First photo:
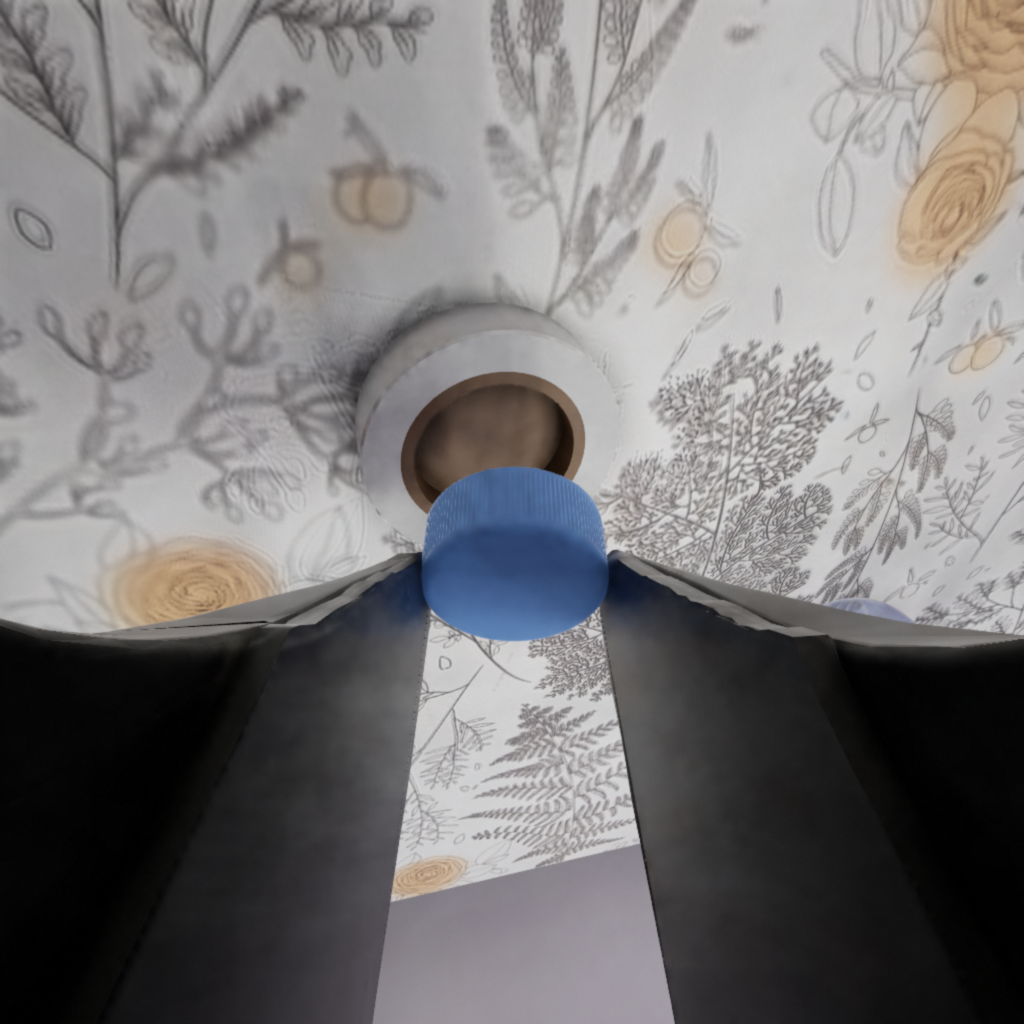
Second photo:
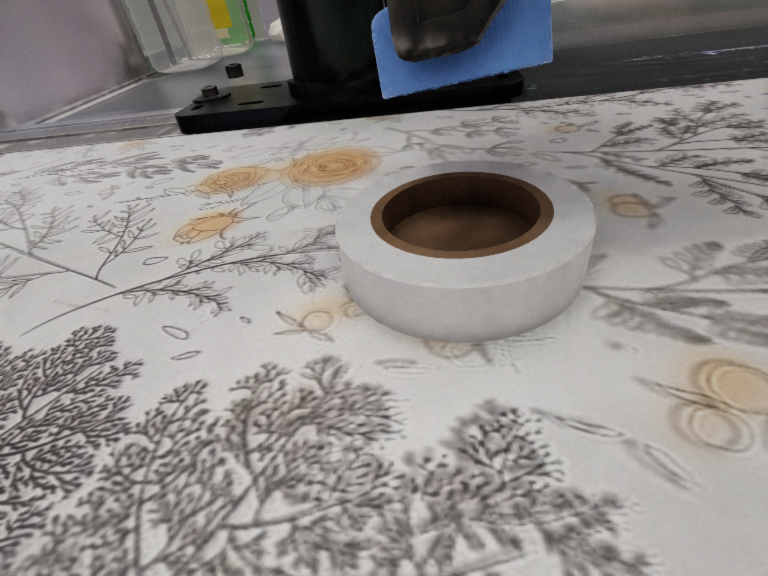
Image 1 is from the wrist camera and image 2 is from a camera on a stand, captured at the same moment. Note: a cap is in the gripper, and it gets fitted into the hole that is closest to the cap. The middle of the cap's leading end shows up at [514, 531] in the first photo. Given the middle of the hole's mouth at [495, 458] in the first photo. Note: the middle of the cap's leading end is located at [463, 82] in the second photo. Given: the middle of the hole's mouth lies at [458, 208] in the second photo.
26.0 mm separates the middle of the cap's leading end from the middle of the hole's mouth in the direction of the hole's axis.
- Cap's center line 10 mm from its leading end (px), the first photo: [514, 573]
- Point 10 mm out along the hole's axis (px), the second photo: [458, 166]
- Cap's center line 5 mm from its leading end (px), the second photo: [460, 53]
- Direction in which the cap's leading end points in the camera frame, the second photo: [0.20, 0.89, 0.40]
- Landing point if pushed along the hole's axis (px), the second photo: [463, 202]
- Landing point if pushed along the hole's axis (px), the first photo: [484, 453]

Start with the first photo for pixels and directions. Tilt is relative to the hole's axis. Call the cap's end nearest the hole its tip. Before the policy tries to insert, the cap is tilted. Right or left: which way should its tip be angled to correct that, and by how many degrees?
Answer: Left, 14 degrees

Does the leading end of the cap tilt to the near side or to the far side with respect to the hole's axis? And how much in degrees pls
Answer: 1 degree to the near side

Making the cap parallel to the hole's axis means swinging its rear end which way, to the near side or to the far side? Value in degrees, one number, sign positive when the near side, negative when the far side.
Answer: 1

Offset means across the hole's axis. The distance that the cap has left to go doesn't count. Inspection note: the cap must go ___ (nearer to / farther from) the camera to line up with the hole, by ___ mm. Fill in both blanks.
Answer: Farther from, 2.3 mm

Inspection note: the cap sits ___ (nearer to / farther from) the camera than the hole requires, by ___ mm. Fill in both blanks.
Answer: Nearer to, 2.3 mm

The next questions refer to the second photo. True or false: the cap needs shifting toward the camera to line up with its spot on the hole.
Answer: True

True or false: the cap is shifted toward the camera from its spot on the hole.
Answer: False

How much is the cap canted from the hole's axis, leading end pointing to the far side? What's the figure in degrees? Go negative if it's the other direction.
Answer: -13
